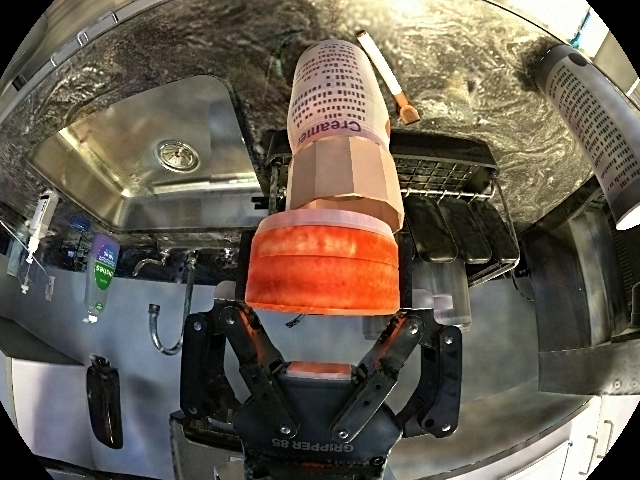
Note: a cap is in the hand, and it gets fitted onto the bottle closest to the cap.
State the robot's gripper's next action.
Tilt the cap's rear end 3 deg right and 8 deg closer to the camera, pivoting on its leading end. Move the cap 10.2 mm right and 7.4 mm farther from the camera. Then guide it straight on.

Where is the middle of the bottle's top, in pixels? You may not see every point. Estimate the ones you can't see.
(344, 226)

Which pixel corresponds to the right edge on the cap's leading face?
(391, 235)

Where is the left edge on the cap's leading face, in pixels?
(260, 231)

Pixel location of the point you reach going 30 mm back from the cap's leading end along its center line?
(322, 293)

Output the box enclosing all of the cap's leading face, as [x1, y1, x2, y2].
[258, 208, 392, 248]

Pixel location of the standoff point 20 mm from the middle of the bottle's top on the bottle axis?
(346, 262)

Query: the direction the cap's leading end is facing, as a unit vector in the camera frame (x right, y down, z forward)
[0.05, -0.97, 0.25]

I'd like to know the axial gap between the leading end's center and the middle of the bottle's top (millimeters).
7.0 mm

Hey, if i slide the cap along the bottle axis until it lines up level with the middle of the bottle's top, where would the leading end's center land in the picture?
(325, 220)
